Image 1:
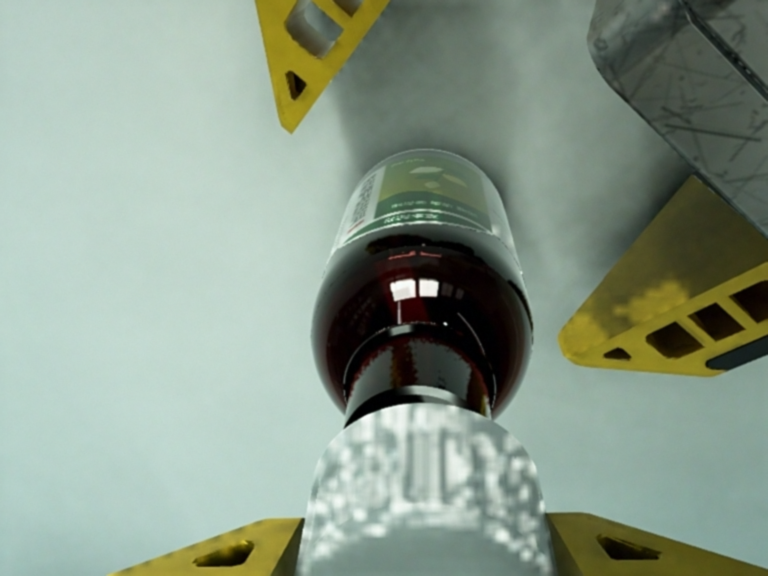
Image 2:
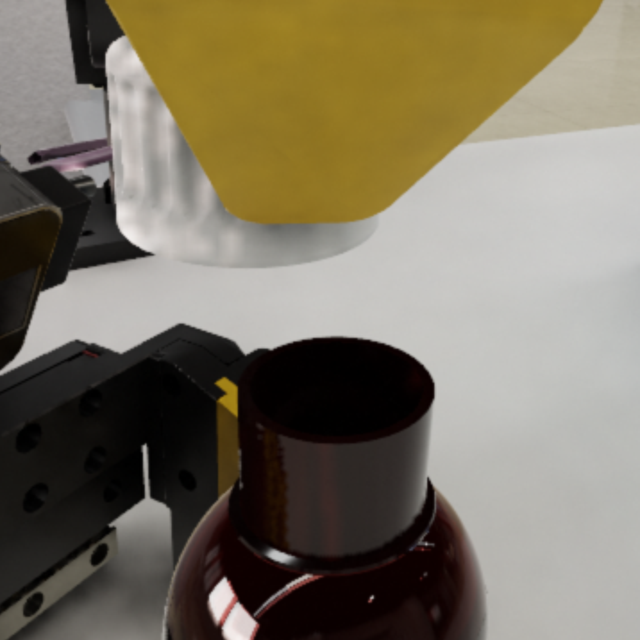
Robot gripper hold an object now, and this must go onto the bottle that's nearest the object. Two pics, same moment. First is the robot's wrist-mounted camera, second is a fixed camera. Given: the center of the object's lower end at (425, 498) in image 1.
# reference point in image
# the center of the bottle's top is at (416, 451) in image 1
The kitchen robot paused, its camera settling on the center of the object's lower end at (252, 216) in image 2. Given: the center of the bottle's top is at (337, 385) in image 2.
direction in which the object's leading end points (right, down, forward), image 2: [-0.08, 0.90, 0.42]
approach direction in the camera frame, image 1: [0.06, -0.42, 0.91]
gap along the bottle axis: 23.5 mm
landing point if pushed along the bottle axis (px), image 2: (255, 384)
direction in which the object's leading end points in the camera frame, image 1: [0.05, -0.41, 0.91]
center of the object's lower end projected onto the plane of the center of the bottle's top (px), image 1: (427, 398)

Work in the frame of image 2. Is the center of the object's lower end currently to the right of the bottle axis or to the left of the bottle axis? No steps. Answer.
left

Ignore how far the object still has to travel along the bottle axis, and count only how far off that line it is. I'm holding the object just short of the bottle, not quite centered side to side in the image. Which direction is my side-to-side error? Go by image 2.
Leftward.
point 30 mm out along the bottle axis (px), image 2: (344, 167)
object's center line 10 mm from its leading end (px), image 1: (425, 555)
